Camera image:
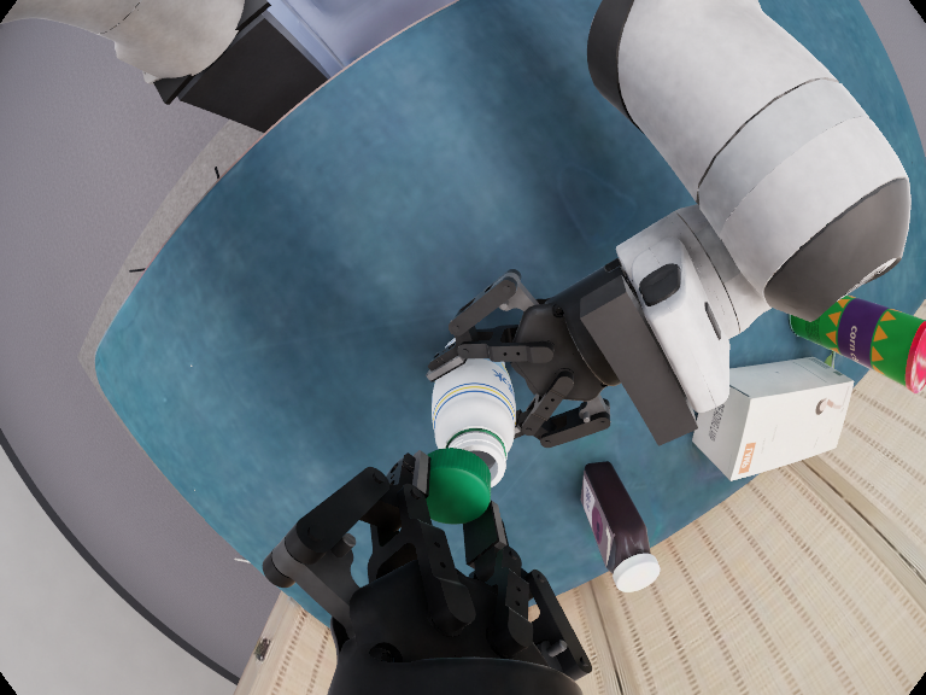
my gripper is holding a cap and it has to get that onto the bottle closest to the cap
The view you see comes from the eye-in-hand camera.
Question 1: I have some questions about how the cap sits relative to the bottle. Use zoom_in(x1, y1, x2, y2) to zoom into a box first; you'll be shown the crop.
zoom_in(380, 390, 540, 550)
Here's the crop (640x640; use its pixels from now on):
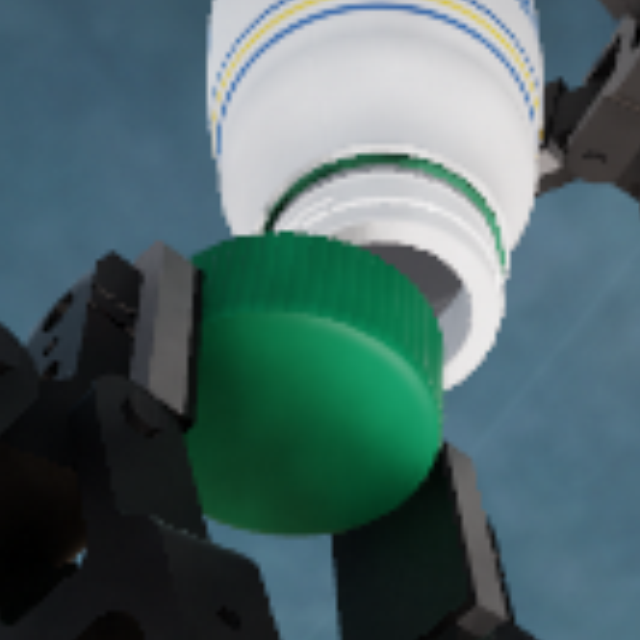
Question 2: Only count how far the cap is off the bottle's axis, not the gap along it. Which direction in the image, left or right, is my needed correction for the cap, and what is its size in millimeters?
Right, 12.7 mm
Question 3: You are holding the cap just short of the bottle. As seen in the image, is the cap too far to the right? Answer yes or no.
No
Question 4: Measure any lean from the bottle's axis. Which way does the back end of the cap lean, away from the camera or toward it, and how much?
Away from the camera, 3 degrees.
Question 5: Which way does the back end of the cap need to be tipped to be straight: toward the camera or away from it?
The back end needs to be tipped toward the camera.
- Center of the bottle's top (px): (382, 317)
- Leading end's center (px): (292, 353)
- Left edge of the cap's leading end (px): (141, 345)
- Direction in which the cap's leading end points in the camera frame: [0.05, -0.34, 0.94]
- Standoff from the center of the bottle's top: 0.0122 m
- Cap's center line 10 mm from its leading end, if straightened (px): (289, 397)
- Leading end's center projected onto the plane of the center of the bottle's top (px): (294, 303)
